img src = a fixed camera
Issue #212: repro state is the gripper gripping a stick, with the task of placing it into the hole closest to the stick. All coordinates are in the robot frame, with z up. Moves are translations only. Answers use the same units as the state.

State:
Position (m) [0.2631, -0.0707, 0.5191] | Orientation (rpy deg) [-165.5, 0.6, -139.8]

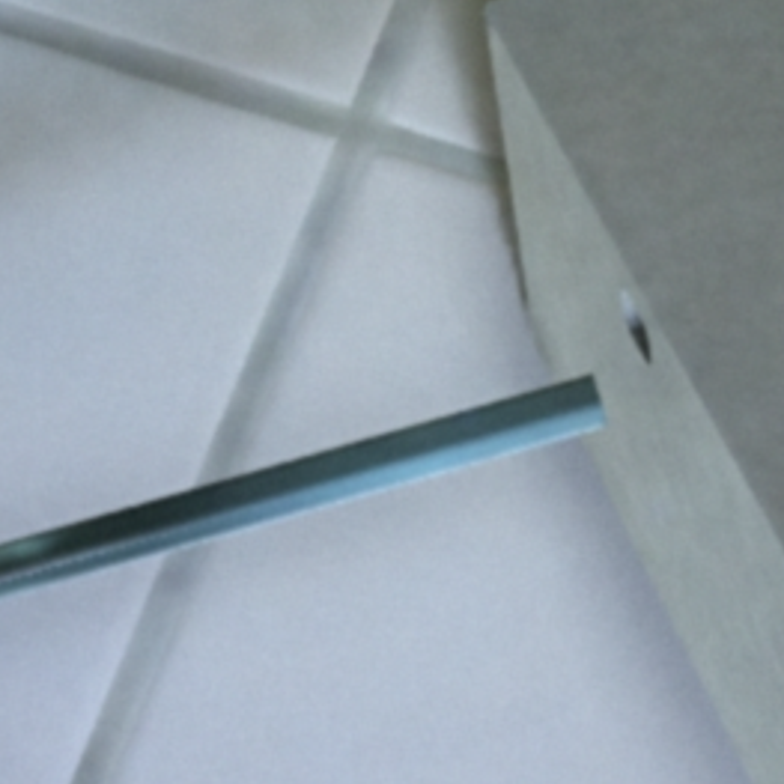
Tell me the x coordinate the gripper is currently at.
0.2631 m
